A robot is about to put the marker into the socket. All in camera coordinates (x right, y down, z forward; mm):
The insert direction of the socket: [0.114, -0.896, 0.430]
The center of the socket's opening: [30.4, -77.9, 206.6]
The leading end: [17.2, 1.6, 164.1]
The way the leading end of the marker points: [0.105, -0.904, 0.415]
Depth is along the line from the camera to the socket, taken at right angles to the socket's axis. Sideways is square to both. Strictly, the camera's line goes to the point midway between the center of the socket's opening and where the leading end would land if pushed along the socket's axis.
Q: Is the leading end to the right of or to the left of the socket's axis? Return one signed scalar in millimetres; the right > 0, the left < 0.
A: -2.6
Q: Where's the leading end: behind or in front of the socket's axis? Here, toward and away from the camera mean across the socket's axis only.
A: In front
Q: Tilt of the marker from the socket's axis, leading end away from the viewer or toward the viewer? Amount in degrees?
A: Toward, 1°
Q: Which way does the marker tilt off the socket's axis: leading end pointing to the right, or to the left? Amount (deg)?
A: 0°
